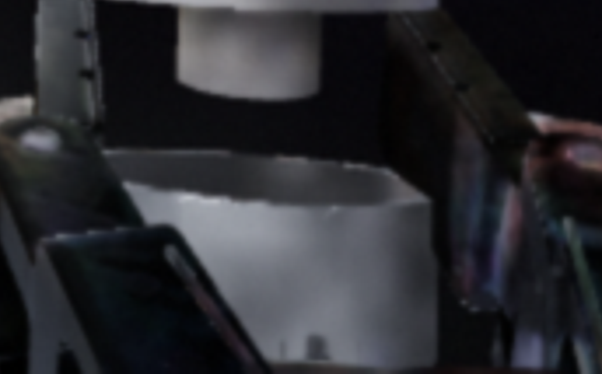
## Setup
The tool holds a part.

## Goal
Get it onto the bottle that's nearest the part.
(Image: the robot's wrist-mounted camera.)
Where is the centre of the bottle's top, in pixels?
(247, 84)
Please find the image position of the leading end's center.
(248, 173)
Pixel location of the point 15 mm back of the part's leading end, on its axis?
(243, 293)
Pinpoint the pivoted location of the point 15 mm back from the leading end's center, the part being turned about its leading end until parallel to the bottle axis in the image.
(245, 291)
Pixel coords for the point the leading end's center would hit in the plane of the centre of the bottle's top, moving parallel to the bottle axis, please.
(250, 85)
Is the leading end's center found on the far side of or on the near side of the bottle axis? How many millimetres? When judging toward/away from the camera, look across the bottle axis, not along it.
Unclear from this view: somewhere between 6.0 mm to the near side and 5.0 mm to the far side. A closer look or another angle would help.
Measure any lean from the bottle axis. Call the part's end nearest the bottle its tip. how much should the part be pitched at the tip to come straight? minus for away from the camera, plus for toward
+3°
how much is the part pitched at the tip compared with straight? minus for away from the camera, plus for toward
-3°
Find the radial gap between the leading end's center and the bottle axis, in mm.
0.7 mm
